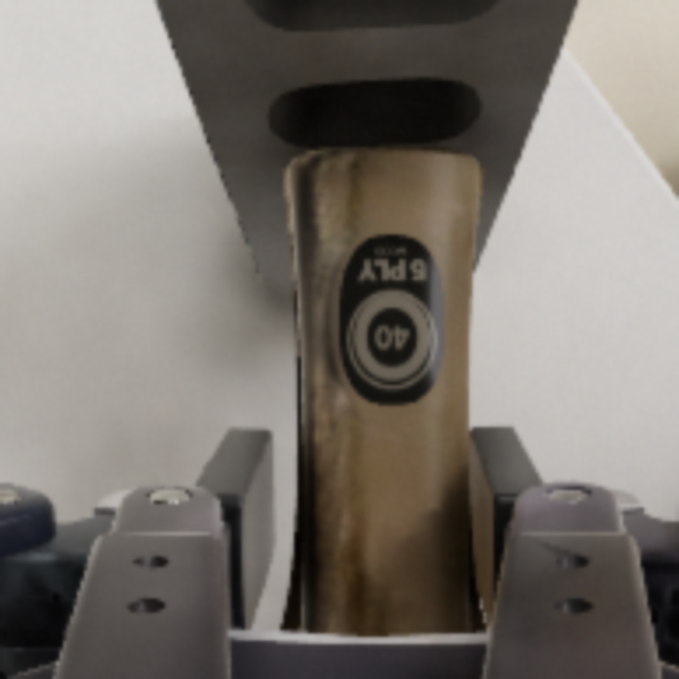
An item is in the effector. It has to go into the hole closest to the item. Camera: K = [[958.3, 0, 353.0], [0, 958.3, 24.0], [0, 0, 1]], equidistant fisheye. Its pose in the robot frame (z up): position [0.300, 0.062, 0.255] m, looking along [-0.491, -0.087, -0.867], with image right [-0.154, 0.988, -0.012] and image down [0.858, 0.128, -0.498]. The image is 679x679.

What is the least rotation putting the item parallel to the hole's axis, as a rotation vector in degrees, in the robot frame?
[0, 0, 4]

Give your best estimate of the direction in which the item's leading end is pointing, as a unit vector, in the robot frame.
[-0.99, -0.13, 0.00]

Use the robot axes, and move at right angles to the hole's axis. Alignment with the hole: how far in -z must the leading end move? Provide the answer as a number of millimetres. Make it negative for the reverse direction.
-11.1

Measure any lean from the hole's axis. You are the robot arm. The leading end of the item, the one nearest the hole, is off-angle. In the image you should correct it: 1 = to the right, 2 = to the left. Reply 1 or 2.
2

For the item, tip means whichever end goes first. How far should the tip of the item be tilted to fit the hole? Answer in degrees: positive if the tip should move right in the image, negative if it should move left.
-4°

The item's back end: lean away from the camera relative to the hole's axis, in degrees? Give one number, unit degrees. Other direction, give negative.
0

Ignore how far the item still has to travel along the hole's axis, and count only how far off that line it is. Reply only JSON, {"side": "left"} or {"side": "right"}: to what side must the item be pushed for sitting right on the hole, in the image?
{"side": "left"}

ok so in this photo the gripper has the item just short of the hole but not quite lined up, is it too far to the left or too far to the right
too far to the right

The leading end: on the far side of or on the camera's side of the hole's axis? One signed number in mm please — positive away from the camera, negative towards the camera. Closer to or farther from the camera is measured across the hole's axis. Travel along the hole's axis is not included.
11.1

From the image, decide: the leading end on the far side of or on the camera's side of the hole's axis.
far side

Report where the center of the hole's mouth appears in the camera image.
(374, 116)

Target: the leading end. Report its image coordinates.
(383, 169)

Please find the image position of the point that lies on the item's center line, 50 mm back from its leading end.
(379, 470)

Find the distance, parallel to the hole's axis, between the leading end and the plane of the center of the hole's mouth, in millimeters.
4.8 mm

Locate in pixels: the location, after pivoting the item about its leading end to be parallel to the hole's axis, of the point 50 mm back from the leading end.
(403, 470)

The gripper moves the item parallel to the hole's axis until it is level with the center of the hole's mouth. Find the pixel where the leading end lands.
(382, 143)
